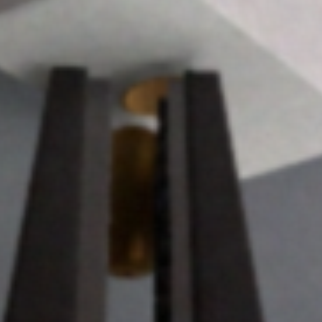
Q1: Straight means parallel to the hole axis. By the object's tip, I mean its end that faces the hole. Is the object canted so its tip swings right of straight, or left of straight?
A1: Right
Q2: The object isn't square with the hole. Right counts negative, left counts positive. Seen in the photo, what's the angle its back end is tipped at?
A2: 8.1°
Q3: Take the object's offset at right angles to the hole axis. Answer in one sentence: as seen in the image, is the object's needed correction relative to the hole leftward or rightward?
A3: Its needed correction is rightward.
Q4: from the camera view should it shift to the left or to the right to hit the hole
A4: to the right
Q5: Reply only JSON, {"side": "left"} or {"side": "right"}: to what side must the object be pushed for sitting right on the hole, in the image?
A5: {"side": "right"}
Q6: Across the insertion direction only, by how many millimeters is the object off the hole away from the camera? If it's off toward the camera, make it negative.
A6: +3 mm
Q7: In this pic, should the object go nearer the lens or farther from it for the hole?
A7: Nearer
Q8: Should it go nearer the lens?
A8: Yes
